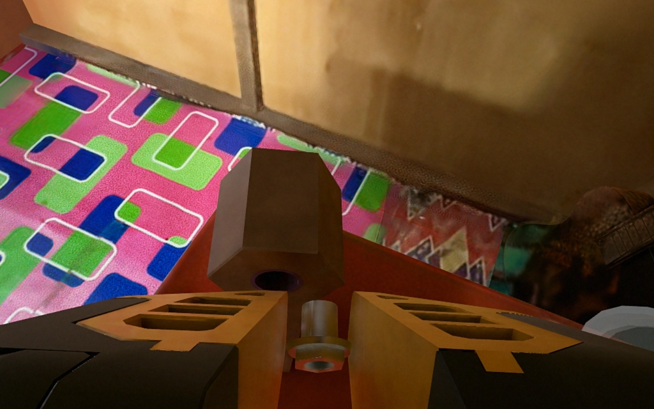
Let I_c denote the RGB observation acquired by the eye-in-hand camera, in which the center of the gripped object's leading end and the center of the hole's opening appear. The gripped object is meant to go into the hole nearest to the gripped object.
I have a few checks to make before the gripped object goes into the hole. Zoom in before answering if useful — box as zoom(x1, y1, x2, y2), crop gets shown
zoom(200, 209, 400, 409)
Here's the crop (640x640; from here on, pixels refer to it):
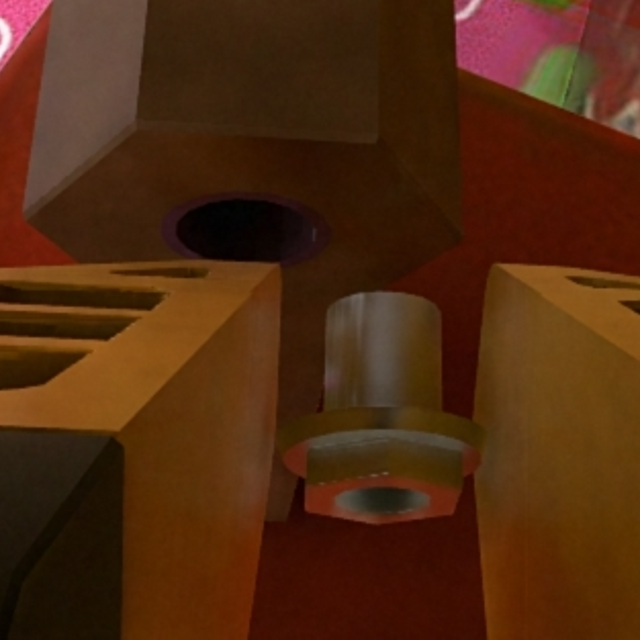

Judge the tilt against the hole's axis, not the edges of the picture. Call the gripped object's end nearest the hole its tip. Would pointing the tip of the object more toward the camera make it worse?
Yes

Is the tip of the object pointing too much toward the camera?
Yes

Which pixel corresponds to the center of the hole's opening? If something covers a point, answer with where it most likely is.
[245, 233]

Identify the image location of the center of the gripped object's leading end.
[383, 313]

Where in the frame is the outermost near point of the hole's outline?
[244, 198]

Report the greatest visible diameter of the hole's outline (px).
140 px

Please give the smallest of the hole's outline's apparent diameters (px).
65 px

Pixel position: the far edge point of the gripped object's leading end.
[381, 334]

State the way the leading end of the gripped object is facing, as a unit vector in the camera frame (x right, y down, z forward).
[0.00, -0.84, 0.55]

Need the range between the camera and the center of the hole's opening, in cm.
11.8 cm

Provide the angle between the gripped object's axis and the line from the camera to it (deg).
68°

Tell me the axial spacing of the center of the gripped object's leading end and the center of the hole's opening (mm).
6 mm

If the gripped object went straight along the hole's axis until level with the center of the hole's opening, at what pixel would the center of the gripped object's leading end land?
[383, 234]

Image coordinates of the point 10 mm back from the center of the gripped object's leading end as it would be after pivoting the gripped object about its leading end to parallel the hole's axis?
[384, 453]

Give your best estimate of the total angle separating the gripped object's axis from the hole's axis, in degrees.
3°

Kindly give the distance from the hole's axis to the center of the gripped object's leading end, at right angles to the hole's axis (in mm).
10 mm
